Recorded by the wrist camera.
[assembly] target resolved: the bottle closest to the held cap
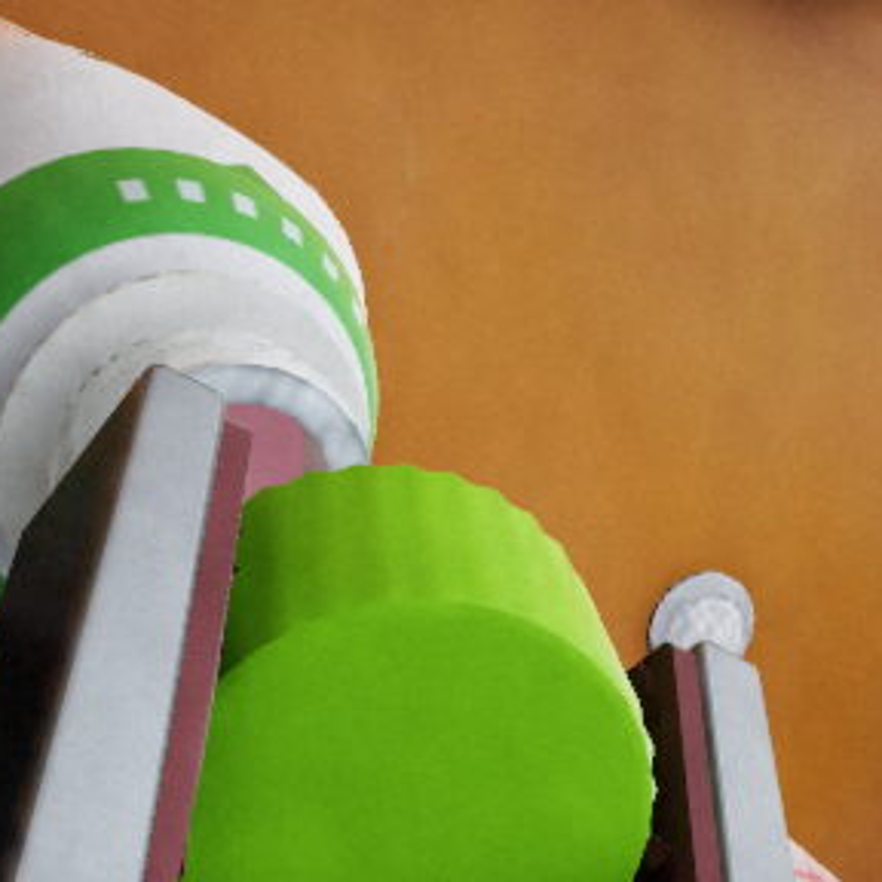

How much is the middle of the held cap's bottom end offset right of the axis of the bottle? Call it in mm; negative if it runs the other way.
-0.1
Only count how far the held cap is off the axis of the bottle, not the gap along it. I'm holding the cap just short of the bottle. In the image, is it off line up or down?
down
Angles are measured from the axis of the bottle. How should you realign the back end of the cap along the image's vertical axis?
Tilt it up
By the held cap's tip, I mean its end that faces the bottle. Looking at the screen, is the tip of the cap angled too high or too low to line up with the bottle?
Too high
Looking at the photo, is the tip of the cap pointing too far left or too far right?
It's pointing too far right.
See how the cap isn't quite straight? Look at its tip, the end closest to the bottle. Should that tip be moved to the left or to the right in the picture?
Left
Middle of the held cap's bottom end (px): x=363, y=682
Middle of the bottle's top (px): x=231, y=512
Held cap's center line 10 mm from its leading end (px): x=386, y=769
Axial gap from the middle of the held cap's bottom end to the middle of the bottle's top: 33.4 mm
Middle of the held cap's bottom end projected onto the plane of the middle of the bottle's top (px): x=230, y=522
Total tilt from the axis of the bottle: 13 deg
